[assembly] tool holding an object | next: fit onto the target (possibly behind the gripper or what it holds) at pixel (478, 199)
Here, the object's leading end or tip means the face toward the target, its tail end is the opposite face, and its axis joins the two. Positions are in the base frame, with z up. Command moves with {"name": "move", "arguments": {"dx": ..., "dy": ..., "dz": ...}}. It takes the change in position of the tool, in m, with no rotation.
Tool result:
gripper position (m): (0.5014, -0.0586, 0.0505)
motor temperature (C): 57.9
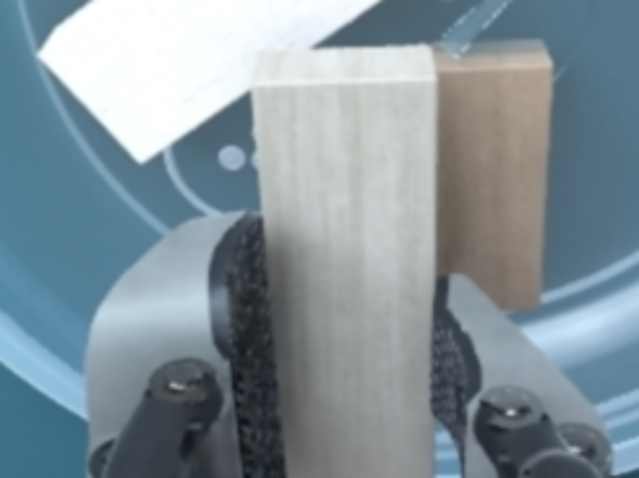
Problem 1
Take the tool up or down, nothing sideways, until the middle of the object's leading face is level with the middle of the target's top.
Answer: {"name": "move", "arguments": {"dx": 0.0000, "dy": 0.0000, "dz": -0.0212}}

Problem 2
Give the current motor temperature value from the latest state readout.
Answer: 57.9 C
